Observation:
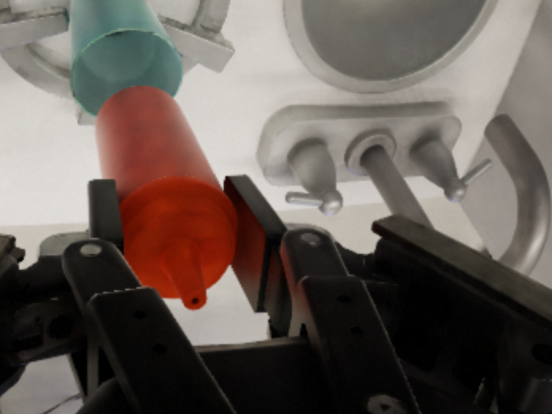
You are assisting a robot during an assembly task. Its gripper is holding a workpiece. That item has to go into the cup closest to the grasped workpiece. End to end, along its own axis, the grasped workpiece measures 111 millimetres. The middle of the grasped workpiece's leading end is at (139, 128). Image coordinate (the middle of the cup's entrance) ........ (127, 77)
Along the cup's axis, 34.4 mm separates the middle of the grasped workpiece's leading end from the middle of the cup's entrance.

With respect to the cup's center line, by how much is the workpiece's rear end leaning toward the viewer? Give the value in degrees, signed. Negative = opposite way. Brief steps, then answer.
Leading end at (139, 128)
50 mm back along its center line: (158, 184)
If it were straight, that would be at (165, 224)
The difference has a component of 34.4 px toward the viewer
At about 2.14 px/mm, that's 34.4 / 2.14 = 16.1 mm
Its rear end leans asin(16.1 / 50) = 19° that way, so its leading end points away from the viewer
Final answer: +19

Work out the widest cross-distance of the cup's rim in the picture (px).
110

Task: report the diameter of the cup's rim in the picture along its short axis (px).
89

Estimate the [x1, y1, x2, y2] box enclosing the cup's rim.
[72, 30, 180, 120]

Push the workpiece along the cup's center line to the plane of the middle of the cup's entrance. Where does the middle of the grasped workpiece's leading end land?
(126, 78)

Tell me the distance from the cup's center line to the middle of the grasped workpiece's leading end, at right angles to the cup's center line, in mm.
0.5
